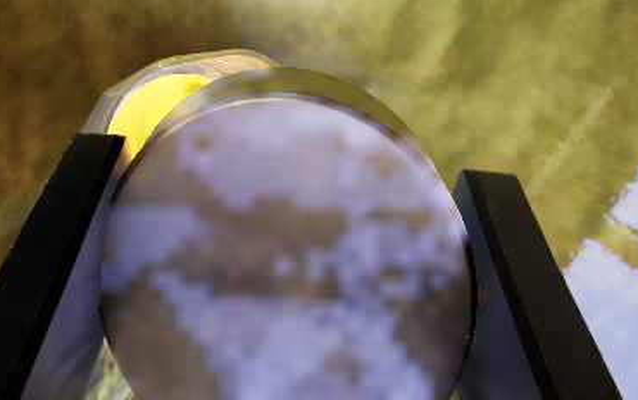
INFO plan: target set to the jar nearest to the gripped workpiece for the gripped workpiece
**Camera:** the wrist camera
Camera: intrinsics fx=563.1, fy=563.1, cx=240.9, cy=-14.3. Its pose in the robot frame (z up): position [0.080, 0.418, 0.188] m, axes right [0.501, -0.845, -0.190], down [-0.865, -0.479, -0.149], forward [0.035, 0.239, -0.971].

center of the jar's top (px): (168, 168)
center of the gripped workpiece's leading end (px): (281, 234)
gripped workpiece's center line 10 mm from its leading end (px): (276, 271)
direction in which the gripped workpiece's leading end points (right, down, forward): [0.13, 0.00, 0.99]
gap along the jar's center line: 27.1 mm
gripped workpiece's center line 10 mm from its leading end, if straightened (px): (271, 257)
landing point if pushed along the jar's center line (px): (299, 193)
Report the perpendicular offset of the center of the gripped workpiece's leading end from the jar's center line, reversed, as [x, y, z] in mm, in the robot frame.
[-9.7, 23.4, 0.0]
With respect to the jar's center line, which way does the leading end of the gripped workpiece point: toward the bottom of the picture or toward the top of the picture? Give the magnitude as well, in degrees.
9° up
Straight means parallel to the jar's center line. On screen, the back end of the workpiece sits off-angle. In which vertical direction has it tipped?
Down
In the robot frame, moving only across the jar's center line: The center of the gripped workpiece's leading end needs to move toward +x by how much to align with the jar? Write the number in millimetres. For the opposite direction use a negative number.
-9.7
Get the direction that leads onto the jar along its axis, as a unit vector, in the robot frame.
[0.00, 0.00, -1.00]
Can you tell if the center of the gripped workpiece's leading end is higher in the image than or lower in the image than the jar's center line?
lower
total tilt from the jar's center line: 9°
